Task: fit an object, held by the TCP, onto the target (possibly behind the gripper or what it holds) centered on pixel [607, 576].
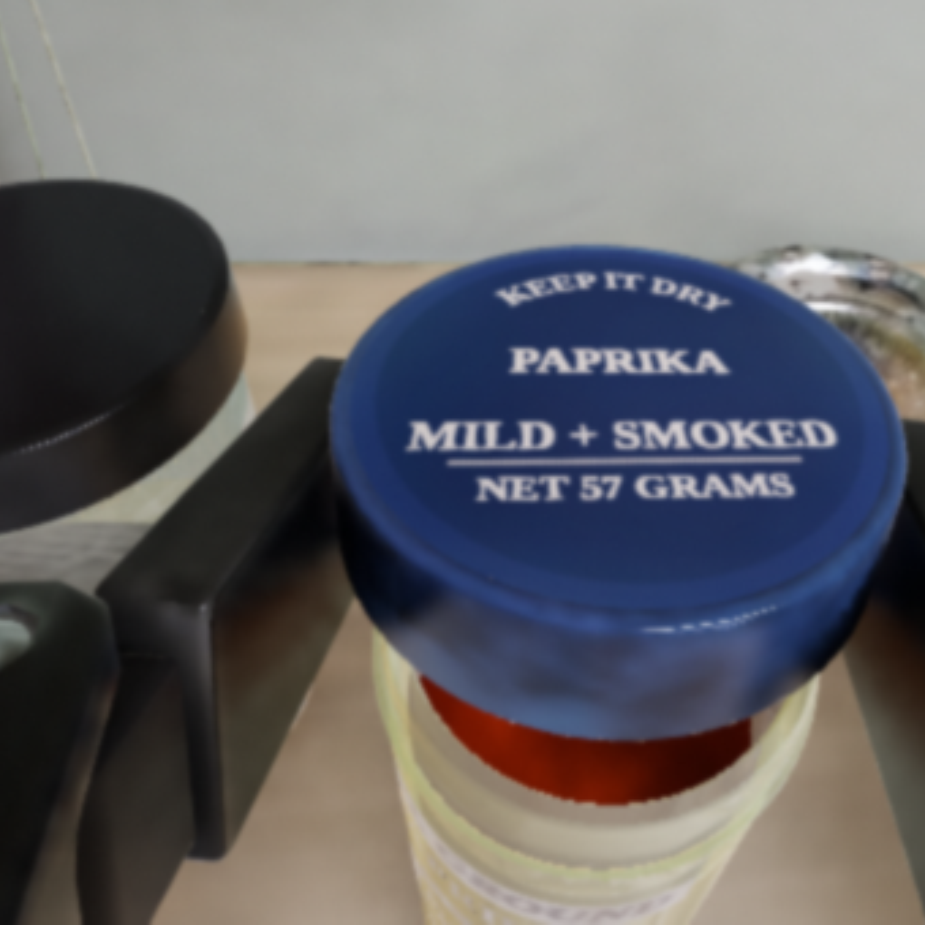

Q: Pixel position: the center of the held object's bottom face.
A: (611,483)

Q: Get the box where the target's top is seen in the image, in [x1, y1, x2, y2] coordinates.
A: [376, 404, 826, 828]

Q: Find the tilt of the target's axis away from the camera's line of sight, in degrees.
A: 30°

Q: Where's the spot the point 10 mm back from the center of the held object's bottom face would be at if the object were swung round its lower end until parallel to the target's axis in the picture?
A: (622,418)

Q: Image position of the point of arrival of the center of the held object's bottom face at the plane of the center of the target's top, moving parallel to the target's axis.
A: (601,547)

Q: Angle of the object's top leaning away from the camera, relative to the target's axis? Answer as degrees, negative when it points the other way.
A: 9

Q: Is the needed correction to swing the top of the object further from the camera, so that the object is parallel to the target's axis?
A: no

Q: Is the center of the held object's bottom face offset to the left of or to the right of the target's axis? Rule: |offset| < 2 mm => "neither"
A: neither

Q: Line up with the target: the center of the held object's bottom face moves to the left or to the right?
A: right

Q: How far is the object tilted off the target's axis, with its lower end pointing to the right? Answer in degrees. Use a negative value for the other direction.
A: 2

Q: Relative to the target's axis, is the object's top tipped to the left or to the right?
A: left

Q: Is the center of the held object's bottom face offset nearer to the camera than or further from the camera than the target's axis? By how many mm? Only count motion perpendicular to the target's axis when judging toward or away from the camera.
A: further, 3.2 mm

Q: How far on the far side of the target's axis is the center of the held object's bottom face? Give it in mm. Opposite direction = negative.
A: 3.2
